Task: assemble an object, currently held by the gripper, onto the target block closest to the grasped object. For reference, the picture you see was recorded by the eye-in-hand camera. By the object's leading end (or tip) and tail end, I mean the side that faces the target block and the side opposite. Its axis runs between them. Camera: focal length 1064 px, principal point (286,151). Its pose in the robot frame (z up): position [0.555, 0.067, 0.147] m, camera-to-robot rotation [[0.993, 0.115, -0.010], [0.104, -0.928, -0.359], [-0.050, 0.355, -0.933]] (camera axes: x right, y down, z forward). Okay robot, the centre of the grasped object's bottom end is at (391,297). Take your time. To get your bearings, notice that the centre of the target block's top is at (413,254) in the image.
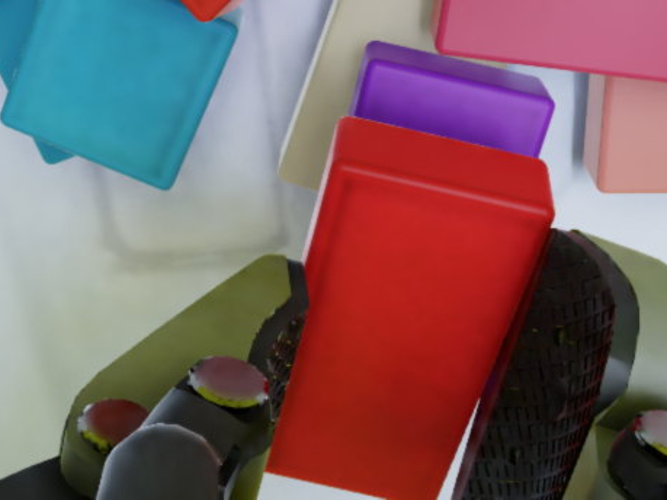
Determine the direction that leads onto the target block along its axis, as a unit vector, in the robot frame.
[0.00, 0.00, -1.00]
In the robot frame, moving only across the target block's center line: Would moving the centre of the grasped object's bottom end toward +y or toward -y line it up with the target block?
+y
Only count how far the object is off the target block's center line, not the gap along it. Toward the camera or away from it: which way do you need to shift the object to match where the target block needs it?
Toward
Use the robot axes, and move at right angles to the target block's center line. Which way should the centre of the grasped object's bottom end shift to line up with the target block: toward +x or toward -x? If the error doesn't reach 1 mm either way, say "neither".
+x
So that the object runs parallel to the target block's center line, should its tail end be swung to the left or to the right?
right
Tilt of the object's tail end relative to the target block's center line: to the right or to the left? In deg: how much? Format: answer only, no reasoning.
left, 5°
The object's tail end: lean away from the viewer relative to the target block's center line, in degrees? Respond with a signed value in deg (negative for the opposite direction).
11
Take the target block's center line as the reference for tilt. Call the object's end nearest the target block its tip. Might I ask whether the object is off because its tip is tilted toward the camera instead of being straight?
Yes
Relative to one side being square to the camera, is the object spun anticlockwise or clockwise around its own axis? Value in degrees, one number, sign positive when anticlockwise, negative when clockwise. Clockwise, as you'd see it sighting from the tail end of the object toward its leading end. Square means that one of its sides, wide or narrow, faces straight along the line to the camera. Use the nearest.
-12
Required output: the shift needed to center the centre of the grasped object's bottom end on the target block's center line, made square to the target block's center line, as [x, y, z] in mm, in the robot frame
[3.7, 2.1, 0.0]
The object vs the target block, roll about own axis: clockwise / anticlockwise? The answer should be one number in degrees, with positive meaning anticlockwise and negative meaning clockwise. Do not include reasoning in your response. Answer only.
0
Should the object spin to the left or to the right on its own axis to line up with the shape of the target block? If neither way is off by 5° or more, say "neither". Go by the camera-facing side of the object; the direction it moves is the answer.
neither
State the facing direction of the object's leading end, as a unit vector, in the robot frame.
[0.04, 0.20, -0.98]
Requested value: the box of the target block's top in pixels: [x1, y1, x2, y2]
[281, 56, 561, 427]
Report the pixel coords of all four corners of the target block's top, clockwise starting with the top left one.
(368,56), (561,100), (453,427), (281,390)
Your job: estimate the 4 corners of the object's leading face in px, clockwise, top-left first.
(339,109), (550,157), (433,450), (261,412)
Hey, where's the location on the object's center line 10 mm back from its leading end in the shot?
(389,343)
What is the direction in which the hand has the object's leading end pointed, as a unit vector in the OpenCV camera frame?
[0.11, -0.53, 0.84]
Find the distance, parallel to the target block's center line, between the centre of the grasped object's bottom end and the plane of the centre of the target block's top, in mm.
11.4 mm
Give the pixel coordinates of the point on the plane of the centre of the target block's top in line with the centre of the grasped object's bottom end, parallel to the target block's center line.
(388,263)
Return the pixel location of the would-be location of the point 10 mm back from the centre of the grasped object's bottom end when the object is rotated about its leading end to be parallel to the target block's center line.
(394,331)
